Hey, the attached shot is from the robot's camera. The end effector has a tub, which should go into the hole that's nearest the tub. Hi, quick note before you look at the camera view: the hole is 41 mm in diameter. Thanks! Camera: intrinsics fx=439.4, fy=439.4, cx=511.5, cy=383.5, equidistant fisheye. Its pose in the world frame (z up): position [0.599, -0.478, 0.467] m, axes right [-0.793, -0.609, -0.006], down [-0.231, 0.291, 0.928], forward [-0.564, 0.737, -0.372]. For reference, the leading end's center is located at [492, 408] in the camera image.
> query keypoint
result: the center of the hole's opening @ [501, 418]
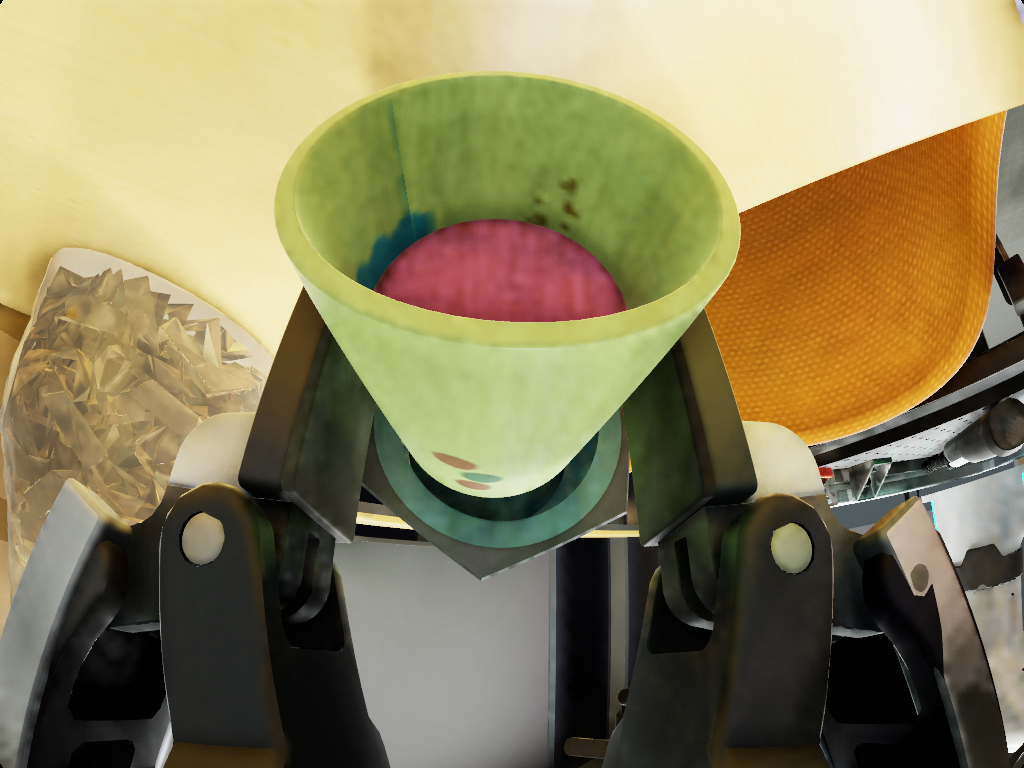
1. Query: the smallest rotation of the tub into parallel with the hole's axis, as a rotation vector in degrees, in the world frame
[-6, -3, -5]

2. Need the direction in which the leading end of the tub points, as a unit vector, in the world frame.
[-0.55, 0.83, 0.12]

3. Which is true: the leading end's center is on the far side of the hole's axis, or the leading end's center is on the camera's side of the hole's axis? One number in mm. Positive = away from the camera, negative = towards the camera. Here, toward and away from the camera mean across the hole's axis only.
0

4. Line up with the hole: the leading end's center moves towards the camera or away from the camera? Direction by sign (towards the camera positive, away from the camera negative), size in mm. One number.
0

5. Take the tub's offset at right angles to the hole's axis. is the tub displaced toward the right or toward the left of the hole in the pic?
toward the left

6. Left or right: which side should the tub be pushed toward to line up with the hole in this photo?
right

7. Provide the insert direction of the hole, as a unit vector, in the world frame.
[-0.48, 0.88, 0.00]

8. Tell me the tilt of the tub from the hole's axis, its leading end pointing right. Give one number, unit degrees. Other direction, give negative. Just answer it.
7

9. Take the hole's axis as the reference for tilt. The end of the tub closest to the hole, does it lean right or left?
It leans right.

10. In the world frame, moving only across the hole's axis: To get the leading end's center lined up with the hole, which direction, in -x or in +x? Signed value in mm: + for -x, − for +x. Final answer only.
2

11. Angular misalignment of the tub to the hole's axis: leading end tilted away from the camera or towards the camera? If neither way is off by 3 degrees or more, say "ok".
Towards
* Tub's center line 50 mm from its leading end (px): [509, 195]
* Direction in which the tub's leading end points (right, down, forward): [-0.07, 0.48, 0.87]
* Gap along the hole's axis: 3 mm
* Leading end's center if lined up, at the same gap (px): [503, 414]
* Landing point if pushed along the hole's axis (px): [490, 413]
